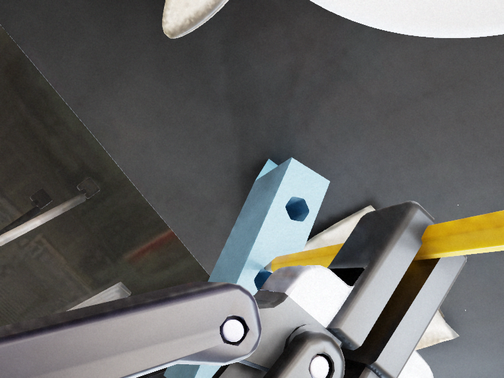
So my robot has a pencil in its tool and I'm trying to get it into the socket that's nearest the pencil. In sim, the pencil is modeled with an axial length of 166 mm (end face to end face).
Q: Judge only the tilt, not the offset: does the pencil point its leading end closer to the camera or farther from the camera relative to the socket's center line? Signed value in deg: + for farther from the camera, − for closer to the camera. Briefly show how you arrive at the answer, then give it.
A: If it were straight, the pencil would be seen about 24° from end-on
It's seen about 25° from end-on
Its rear end leans 25 - 24 = 1° farther from the camera, so its leading end points closer to the camera
So: -1
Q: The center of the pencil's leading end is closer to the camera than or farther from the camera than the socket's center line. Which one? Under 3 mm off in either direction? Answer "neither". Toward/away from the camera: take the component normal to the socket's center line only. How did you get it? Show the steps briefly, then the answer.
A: Leading end at [264, 268], socket at [267, 282]
Gap along the axis ≈ 0.6 mm
Pushed straight in, it lands at [264, 268]
Its miss has a component of 1.1 px closer to the camera
Scale that way ≈ 2.13 px/mm
Offset = 1.1 / 2.13 = 0.5 mm
So: neither
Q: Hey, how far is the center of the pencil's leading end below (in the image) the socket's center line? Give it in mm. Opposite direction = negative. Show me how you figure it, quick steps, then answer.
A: Leading end at [264, 268], socket at [267, 282]
Gap along the axis ≈ 0.6 mm
Pushed straight in, it lands at [264, 268]
Its miss has a component of 13.8 px up in the image
Scale that way ≈ 2.38 px/mm
Offset = 13.8 / 2.38 = 5.8 mm
So: -5.8
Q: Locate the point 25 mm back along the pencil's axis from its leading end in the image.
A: [292, 264]
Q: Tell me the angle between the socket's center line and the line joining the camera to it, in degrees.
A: 24
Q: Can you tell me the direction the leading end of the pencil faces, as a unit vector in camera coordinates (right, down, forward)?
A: [-0.39, 0.23, 0.89]
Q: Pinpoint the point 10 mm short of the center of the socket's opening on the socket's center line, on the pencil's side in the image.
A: [277, 281]
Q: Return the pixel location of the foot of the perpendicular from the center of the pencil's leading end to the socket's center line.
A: [267, 281]
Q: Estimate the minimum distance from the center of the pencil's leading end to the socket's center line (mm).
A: 5.8
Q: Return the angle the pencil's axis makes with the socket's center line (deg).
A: 1
